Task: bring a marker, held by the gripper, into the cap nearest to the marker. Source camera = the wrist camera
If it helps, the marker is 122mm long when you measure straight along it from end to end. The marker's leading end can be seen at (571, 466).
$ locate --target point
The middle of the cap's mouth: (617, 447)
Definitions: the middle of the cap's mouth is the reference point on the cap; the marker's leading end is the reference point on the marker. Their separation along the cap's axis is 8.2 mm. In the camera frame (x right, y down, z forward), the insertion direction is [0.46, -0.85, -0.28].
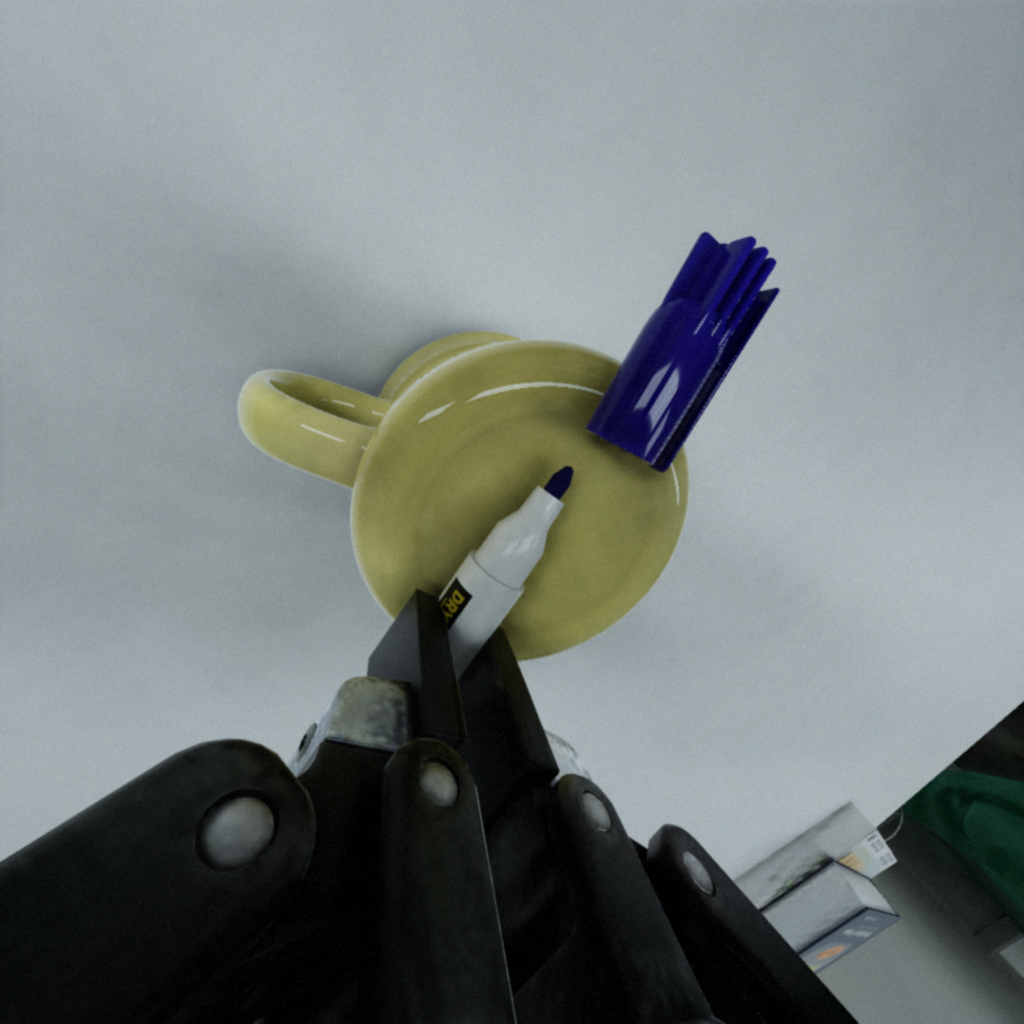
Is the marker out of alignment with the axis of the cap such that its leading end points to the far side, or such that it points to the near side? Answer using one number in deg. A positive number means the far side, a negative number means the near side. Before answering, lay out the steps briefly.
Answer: Leading end at (571, 466)
30 mm back along its center line: (494, 575)
If it were straight, that would be at (509, 575)
The difference has a component of 9.4 px to the near side
At about 1.87 px/mm, that's 9.4 / 1.87 = 5.0 mm
Its back end leans asin(5.0 / 30) = 10° that way, so its leading end points to the far side
=> 10
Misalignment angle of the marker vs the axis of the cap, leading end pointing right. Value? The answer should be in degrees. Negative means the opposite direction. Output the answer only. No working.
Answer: 5
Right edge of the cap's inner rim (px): (646, 462)
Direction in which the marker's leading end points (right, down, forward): [0.57, -0.81, -0.12]
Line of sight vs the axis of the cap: 89°
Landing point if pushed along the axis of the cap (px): (590, 432)
